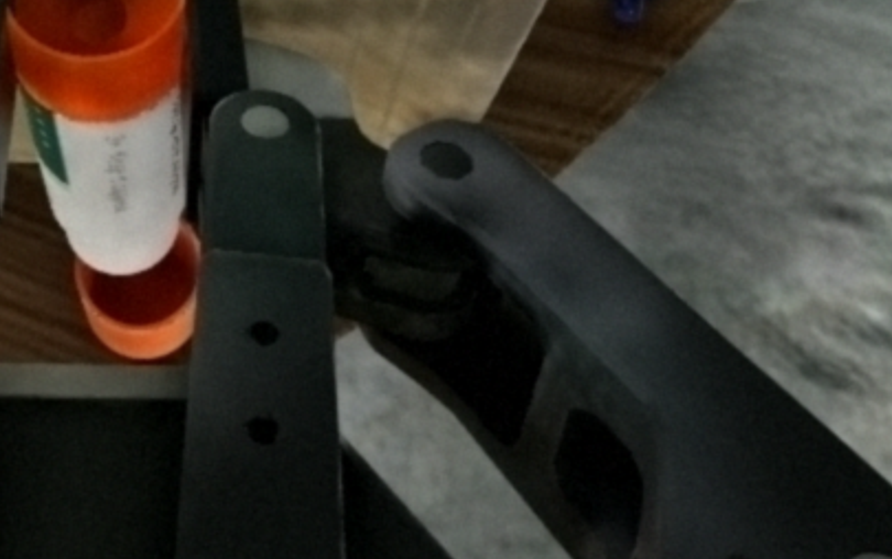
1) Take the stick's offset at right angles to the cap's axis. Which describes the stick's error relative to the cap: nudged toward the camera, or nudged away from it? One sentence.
It's nudged away from the camera.
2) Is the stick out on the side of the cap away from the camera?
Yes
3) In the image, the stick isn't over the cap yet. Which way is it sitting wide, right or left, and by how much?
Left, 2 mm
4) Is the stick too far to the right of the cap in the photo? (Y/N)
N
